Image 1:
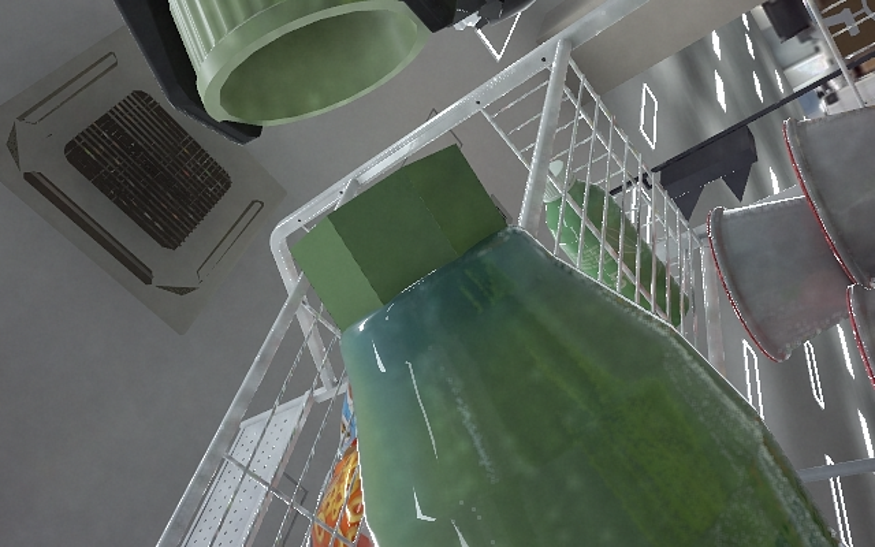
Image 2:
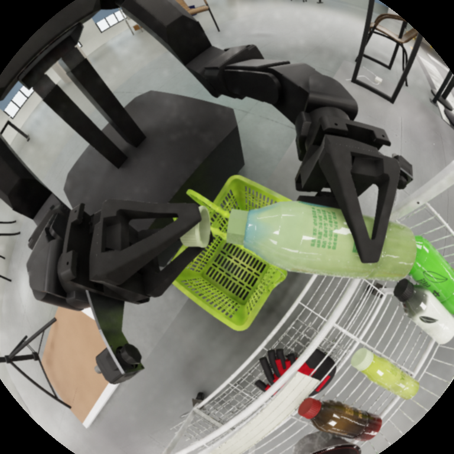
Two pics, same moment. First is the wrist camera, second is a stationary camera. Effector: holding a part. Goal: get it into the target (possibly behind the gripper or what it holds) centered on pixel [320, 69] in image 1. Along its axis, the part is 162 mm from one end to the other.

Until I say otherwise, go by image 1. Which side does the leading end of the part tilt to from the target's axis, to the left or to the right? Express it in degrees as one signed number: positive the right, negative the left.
-9

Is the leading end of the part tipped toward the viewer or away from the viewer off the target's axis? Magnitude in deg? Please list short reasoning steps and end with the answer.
If it were straight, the part would be seen about 78° from end-on
It's seen about 82° from end-on
Its back end leans 82 - 78 = 4° away from the viewer, so its leading end points toward the viewer
Answer: toward, 4°

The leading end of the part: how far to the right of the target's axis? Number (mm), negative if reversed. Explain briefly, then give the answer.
Leading end at [376, 199], target at [320, 69]
Gap along the axis ≈ 19.4 mm
Pushed straight in, it lands at [320, 69]
Its miss has a component of 0.3 px to the left
Scale that way ≈ 7.4 px/mm
Offset = 0.3 / 7.4 = 0.0 mm
Answer: 0.0
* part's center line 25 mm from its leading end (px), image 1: [478, 357]
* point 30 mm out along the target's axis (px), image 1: [408, 272]
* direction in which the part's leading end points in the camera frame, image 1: [-0.54, -0.84, 0.00]
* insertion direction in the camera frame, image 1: [-0.40, -0.91, 0.07]
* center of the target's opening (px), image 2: [204, 226]
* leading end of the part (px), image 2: [229, 226]
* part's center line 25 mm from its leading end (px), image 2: [262, 231]
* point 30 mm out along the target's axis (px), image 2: [243, 225]
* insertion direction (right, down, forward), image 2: [-0.99, 0.02, 0.17]
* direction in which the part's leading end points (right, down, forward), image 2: [-0.98, -0.15, 0.12]
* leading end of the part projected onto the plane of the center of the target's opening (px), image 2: [204, 226]

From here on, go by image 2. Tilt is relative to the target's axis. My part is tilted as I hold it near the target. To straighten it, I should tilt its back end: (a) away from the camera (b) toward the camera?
b

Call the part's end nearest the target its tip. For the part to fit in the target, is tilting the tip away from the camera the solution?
Yes
